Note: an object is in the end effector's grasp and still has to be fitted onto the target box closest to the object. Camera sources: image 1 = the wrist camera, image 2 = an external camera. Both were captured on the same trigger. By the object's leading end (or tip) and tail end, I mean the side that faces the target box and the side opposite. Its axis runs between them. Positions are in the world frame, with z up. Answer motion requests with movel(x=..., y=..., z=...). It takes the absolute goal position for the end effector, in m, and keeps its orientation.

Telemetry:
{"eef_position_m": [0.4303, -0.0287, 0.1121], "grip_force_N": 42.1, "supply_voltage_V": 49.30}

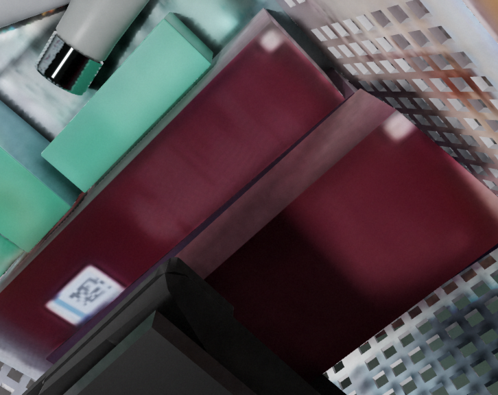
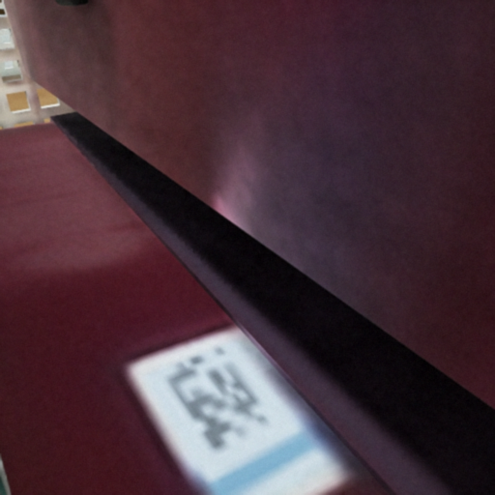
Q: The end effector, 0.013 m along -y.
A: movel(x=0.4303, y=-0.0417, z=0.1121)
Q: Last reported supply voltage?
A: 49.30 V
